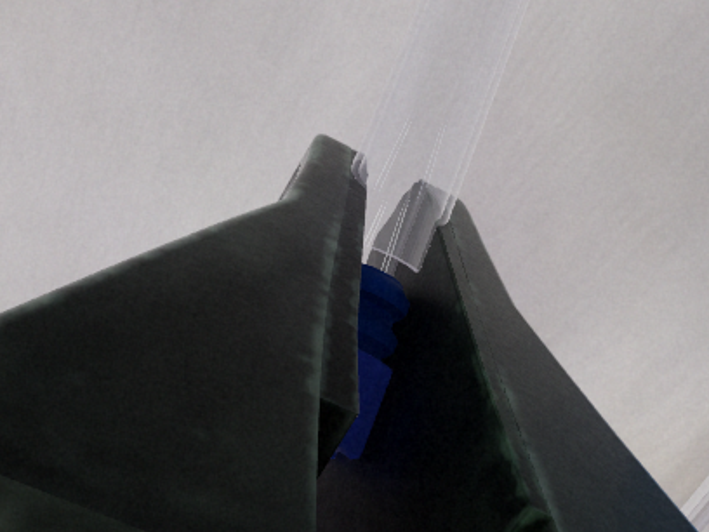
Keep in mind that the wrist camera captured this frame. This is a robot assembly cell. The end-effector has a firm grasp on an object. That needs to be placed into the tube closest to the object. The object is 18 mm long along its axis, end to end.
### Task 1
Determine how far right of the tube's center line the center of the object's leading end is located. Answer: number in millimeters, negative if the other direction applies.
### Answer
0.3
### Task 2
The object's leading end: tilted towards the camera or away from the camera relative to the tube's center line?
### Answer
Away
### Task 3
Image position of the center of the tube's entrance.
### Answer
(372, 261)
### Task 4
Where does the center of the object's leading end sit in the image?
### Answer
(369, 278)
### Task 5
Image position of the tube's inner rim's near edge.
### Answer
(377, 250)
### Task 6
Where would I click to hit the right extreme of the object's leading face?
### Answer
(414, 295)
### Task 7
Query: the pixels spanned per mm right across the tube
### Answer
9.4
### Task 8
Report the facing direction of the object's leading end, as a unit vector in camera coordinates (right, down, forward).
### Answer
[0.34, -0.87, 0.35]
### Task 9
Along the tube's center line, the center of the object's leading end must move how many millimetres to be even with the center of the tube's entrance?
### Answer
2.2 mm
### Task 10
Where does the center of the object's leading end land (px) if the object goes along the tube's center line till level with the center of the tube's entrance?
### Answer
(376, 259)
